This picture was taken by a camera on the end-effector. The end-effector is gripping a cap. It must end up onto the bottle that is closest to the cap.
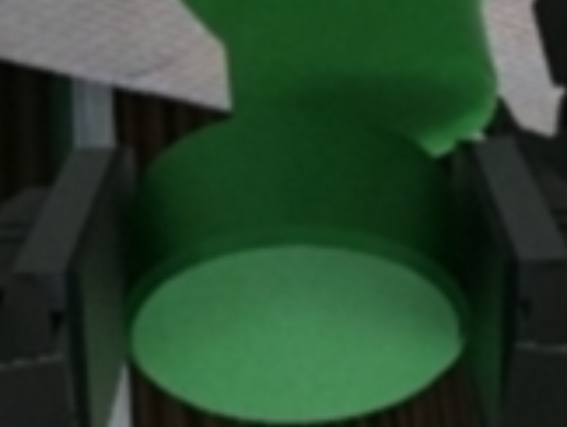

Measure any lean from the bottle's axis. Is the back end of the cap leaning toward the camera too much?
Yes
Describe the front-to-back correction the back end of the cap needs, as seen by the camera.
Leaning away from the camera
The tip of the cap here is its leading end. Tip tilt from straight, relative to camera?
17° away from the camera.
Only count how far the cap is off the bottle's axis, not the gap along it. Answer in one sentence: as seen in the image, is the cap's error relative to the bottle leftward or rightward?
Its error is leftward.
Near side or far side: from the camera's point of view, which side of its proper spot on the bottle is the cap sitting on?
Far side
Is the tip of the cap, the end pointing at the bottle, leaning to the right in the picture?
Yes
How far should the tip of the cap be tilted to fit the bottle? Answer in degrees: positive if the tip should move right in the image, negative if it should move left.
-5°
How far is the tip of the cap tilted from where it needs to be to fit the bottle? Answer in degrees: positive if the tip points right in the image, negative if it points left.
+5°
